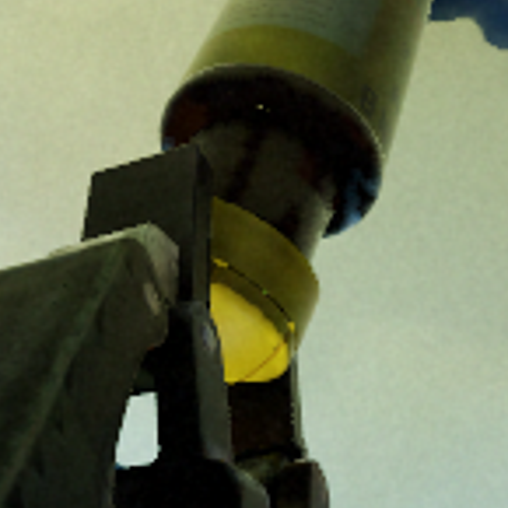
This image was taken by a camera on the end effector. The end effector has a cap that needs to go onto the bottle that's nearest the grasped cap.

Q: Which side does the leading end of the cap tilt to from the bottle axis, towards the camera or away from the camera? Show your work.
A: Leading end at (223, 260)
10 mm back along its center line: (200, 301)
If it were straight, that would be at (205, 301)
The difference has a component of 1.7 px away from the camera
At about 2.62 px/mm, that's 1.7 / 2.62 = 0.6 mm
Its tail end leans asin(0.6 / 10) = 3° that way, so its leading end points towards the camera
Answer: Towards
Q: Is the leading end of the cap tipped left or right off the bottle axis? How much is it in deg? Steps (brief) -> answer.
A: Leading end at (223, 260)
10 mm back along its center line: (200, 301)
If it were straight, that would be at (205, 301)
The difference has a component of 4.9 px left
At about 5.44 px/mm, that's 4.9 / 5.44 = 0.9 mm
Its tail end leans asin(0.9 / 10) = 5° that way, so its leading end points right
Answer: Right, 5 degrees
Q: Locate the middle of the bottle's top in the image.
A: (227, 252)
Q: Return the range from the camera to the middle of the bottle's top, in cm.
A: 17.4 cm
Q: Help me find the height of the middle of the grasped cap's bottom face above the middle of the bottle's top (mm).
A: 3.2 mm
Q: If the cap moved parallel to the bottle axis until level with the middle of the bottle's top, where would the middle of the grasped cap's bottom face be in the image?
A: (229, 247)
